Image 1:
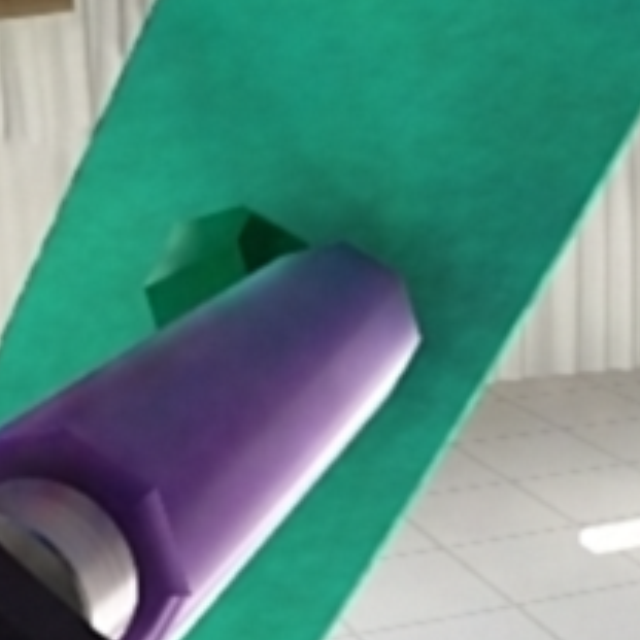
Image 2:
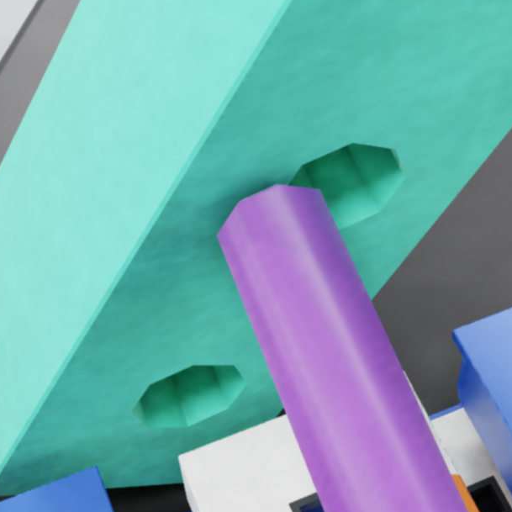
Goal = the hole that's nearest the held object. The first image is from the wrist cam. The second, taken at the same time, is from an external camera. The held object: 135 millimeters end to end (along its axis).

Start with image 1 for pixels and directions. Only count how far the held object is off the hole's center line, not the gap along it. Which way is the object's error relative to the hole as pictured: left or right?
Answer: Right
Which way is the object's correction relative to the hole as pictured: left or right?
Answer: Left
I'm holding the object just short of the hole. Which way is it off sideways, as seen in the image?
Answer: Right.
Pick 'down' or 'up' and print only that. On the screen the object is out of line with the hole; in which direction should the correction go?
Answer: up
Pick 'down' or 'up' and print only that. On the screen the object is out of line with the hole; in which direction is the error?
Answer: down
